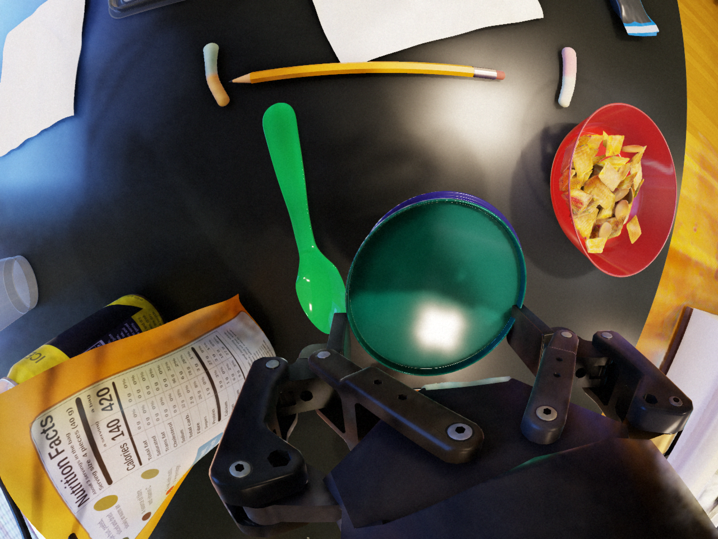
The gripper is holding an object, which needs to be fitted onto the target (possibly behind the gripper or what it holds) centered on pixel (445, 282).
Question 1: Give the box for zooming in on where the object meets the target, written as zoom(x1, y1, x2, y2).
zoom(270, 140, 600, 470)
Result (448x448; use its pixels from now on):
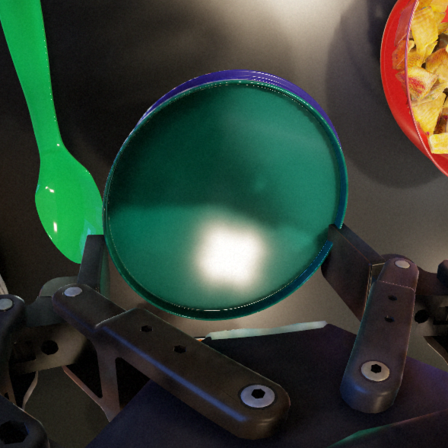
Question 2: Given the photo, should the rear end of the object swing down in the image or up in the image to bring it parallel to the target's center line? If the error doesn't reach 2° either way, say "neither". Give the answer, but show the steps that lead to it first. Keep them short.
Leading end at (228, 205)
10 mm back along its center line: (235, 215)
If it were straight, that would be at (235, 214)
The difference has a component of 0.5 px down in the image
At about 2.83 px/mm, that's 0.5 / 2.83 = 0.2 mm
Its rear end leans asin(0.2 / 10) = 1° that way, so its leading end points up in the image
Answer: neither
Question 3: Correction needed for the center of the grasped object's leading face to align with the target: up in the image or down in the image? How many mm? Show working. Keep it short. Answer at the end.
Leading end at (228, 205), target at (237, 194)
Gap along the axis ≈ 3.8 mm
Pushed straight on, it lands at (226, 201)
Its miss has a component of 7.4 px down in the image
Scale that way ≈ 2.63 px/mm
Offset = 7.4 / 2.63 = 2.8 mm
Answer: 2.8 mm up
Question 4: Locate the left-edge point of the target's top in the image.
(115, 194)
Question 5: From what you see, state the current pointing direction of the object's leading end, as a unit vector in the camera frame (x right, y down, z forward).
[0.01, -0.28, 0.96]
